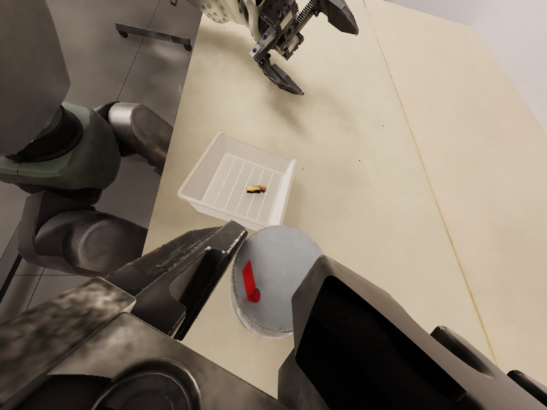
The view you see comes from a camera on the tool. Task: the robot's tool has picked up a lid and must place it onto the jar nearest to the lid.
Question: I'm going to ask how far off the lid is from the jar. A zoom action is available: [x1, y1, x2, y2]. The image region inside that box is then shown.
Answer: [200, 180, 390, 370]
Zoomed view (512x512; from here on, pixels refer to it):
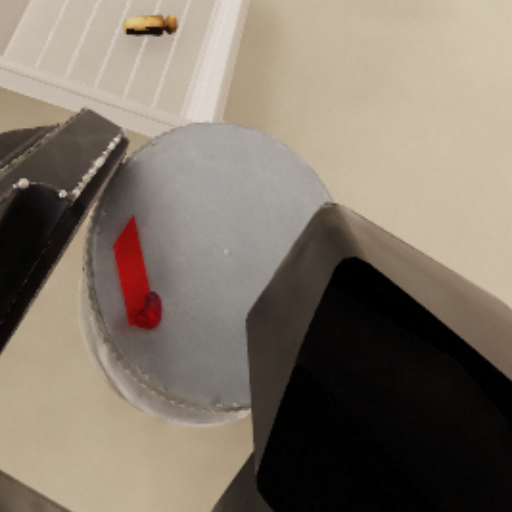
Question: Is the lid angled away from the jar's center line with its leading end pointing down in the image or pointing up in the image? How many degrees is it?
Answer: 1° down
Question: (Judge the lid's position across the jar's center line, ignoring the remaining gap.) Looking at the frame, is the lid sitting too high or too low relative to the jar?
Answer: Too high
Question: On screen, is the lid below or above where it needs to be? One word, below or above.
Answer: above
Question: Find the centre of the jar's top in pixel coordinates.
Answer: (208, 297)
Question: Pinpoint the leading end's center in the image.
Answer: (213, 254)
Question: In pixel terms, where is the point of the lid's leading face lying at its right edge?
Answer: (331, 255)
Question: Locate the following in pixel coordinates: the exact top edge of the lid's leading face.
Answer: (212, 130)
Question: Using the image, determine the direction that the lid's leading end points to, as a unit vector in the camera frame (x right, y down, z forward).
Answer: [-0.24, 0.38, 0.89]
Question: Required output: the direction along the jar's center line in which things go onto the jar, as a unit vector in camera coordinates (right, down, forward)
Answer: [-0.19, 0.38, 0.91]
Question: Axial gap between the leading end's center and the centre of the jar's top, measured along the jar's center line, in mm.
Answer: Unclear from nearly end-on: about 2 to 14 mm. A look from the side would help.
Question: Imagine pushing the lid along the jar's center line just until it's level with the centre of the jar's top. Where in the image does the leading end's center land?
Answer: (209, 255)
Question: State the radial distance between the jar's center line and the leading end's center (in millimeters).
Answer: 7.9
